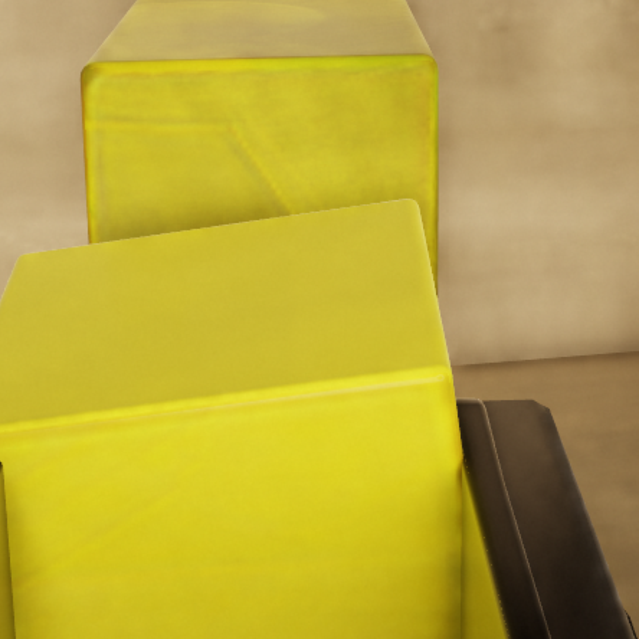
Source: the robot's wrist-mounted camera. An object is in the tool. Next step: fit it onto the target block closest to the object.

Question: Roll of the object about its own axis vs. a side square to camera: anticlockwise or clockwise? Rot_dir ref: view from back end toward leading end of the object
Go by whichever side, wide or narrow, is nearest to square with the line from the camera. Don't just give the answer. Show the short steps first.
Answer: Across its leading end, its midline runs from (55, 427) to (441, 375)
Square to the camera, that would run from (51, 390) to (442, 412)
So it's rolled about 12° anticlockwise
Final answer: Anticlockwise

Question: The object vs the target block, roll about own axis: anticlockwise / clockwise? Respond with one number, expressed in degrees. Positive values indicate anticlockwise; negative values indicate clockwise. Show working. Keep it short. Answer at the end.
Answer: Across its leading end, its midline runs from (55, 427) to (441, 375)
Matched to the target block, that would run from (52, 404) to (442, 398)
So it's rolled about 8° anticlockwise
Final answer: 8

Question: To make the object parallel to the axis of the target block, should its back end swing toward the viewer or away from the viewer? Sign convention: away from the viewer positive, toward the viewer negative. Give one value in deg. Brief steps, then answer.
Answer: Leading end at (246, 401)
20 mm back along its center line: (238, 546)
If it were straight, that would be at (237, 515)
The difference has a component of 32.3 px away from the viewer
At about 14.44 px/mm, that's 32.3 / 14.44 = 2.2 mm
Its back end leans asin(2.2 / 20) = 6° that way, so its leading end points toward the viewer
Final answer: -6

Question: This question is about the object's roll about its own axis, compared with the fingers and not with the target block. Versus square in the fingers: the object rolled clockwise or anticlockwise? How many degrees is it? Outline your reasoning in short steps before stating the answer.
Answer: Across its leading end, its midline runs from (55, 427) to (441, 375)
Square in the fingers, that would run from (51, 400) to (442, 402)
So it's rolled about 9° anticlockwise
Final answer: 9° anticlockwise

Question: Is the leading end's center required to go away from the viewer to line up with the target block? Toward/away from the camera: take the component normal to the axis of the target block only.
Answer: No

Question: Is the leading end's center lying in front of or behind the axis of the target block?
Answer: Behind
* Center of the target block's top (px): (262, 233)
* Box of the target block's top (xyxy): [75, 55, 440, 401]
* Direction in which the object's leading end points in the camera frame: [0.03, -0.37, 0.93]
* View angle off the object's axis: 28°
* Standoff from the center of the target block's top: 15.0 mm
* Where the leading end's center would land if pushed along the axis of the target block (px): (252, 336)
